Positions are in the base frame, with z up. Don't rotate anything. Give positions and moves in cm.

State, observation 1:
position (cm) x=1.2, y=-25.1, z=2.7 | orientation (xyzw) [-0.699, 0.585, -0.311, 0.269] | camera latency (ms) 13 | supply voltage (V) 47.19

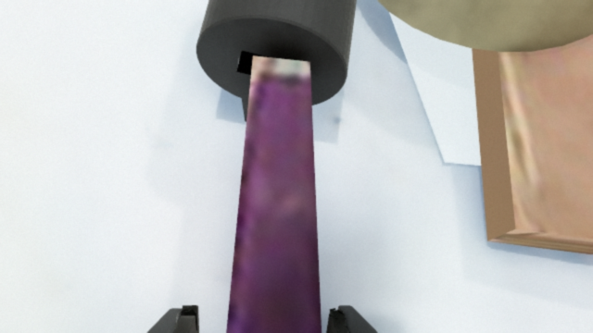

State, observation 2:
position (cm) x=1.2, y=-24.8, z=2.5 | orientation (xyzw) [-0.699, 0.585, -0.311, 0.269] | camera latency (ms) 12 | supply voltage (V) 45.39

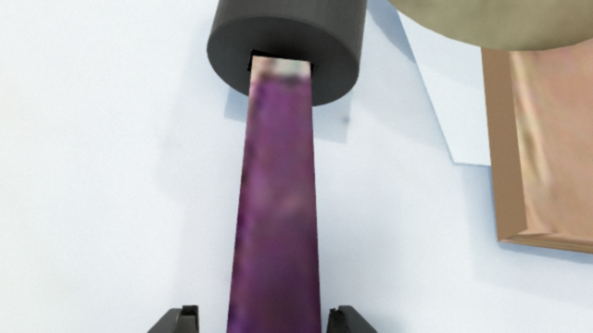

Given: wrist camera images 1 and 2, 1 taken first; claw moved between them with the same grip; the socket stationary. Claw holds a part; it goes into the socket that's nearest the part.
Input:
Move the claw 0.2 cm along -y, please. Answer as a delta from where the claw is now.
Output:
x=0.0, y=-0.2, z=0.0

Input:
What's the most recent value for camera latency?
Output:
12 ms

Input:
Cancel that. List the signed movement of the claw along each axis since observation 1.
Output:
x=0.0, y=0.3, z=-0.2
